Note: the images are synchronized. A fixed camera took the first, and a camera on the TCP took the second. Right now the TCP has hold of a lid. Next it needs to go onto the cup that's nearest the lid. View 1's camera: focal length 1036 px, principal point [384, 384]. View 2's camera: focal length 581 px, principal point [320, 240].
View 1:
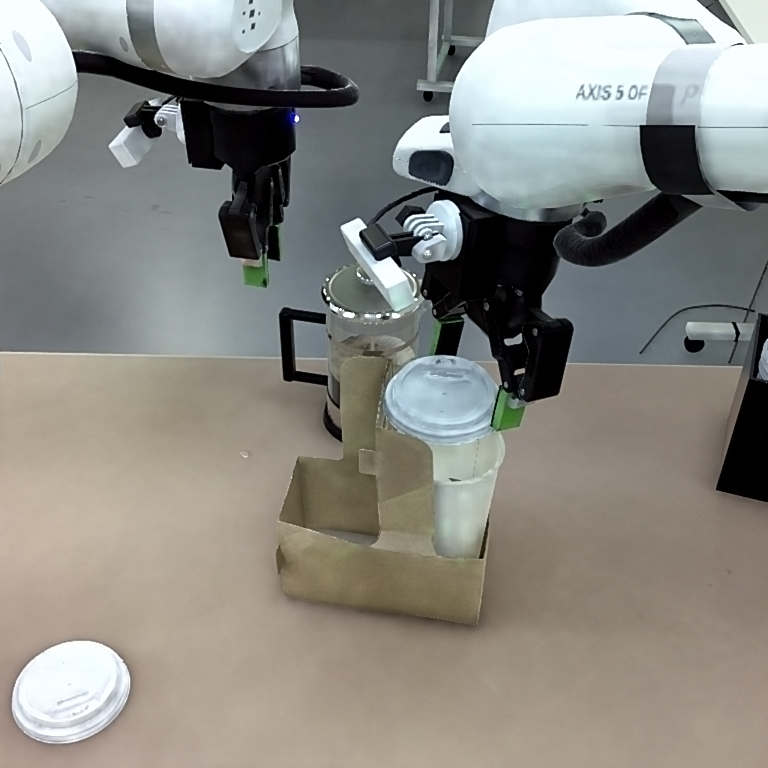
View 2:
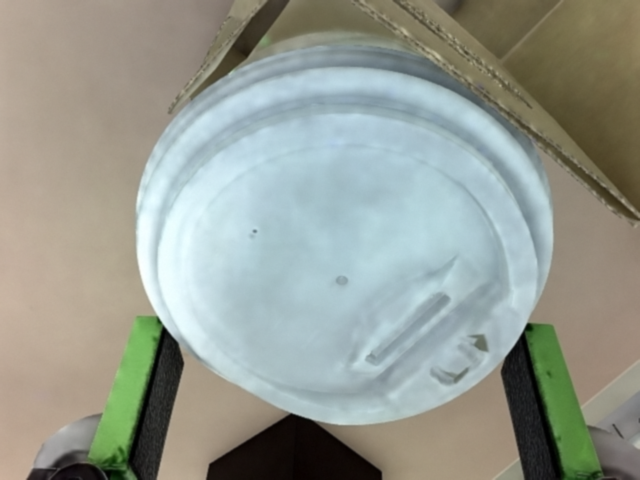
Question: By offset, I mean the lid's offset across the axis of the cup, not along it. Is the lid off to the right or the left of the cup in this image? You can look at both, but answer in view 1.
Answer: The left
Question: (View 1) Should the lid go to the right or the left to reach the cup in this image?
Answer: The right
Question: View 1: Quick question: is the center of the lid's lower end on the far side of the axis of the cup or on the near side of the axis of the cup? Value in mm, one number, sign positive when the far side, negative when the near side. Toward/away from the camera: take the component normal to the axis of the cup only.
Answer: -4.4
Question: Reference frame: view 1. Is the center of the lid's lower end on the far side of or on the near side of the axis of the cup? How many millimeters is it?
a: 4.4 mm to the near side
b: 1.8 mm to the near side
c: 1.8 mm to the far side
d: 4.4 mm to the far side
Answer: a
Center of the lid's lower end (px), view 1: [443, 404]
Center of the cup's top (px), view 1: [448, 443]
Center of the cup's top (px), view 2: [339, 187]
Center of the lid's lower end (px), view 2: [341, 252]
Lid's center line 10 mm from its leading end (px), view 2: [341, 279]
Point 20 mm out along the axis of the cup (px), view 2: [340, 223]
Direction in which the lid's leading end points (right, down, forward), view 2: [0.03, -0.56, 0.83]
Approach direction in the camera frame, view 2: [0.02, -0.56, 0.83]
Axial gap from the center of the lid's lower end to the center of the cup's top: 44.4 mm
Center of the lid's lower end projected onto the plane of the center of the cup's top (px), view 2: [339, 163]
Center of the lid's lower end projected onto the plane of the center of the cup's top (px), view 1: [440, 447]
